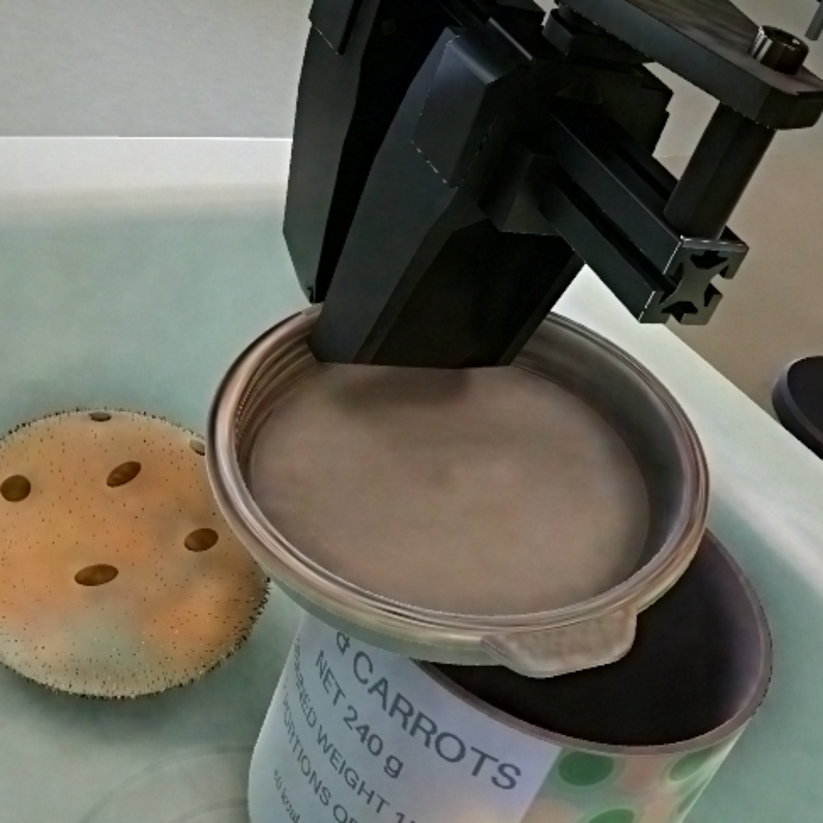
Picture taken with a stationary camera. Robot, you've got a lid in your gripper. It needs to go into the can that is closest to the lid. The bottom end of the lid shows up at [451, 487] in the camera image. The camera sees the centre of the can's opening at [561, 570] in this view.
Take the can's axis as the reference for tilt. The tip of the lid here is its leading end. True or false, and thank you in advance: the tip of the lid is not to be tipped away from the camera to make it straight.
True

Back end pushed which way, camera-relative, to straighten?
Away from the camera.
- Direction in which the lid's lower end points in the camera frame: [-0.12, 0.75, 0.64]
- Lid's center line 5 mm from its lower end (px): [456, 460]
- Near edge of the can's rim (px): [506, 712]
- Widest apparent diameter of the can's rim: 438 px
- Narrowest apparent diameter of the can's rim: 265 px

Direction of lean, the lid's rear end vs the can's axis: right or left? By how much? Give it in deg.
8° left

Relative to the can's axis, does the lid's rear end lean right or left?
Left
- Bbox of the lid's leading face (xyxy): [230, 348, 667, 666]
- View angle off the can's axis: 53°
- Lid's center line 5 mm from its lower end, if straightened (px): [463, 459]
